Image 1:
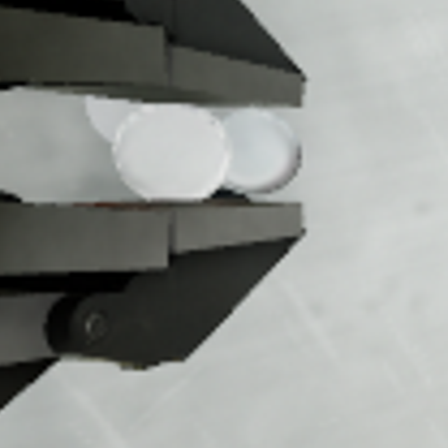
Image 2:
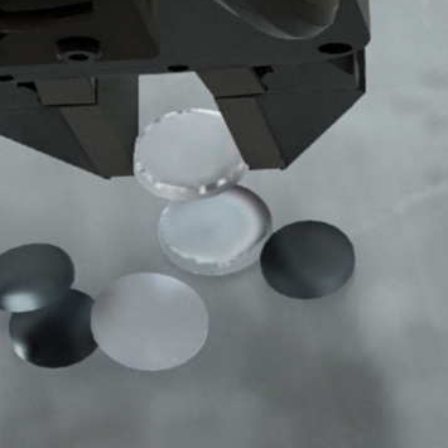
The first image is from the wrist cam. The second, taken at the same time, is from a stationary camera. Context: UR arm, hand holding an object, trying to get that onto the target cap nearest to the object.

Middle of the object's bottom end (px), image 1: (175, 152)
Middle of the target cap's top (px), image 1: (254, 152)
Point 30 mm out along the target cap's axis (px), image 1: (234, 159)
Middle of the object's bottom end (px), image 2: (192, 159)
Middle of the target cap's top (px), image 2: (214, 221)
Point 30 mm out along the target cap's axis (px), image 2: (200, 98)
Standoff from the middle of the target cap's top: 27 mm
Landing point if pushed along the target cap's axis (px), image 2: (205, 268)
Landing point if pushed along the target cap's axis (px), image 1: (201, 147)
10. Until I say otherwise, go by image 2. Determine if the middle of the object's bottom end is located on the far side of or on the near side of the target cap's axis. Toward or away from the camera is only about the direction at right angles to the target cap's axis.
Near side
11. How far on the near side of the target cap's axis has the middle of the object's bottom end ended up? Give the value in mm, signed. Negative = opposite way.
10
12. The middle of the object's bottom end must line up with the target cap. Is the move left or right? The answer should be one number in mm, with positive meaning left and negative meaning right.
-2
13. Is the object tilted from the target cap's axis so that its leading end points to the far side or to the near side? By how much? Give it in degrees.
Near side, 4 deg
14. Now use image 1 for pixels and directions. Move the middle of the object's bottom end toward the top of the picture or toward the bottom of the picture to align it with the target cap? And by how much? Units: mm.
Down, 1 mm
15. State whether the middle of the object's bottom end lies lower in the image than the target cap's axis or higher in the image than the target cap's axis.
Higher
